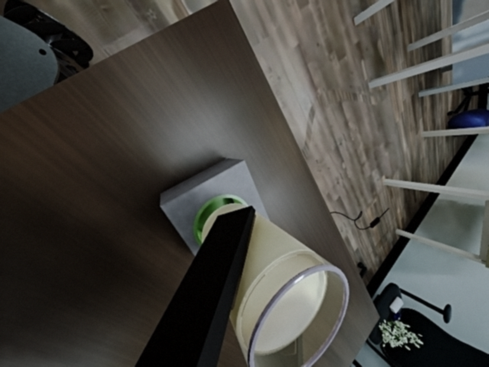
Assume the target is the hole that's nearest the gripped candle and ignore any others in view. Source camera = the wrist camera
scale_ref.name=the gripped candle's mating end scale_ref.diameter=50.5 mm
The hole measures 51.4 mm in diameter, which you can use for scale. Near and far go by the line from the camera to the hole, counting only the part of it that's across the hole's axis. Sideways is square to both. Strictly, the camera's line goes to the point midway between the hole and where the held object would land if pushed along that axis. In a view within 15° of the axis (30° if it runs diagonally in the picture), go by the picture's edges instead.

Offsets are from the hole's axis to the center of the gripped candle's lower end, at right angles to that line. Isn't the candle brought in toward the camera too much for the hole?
Yes
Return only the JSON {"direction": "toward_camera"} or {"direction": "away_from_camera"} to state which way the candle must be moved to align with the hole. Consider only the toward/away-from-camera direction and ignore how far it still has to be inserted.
{"direction": "away_from_camera"}
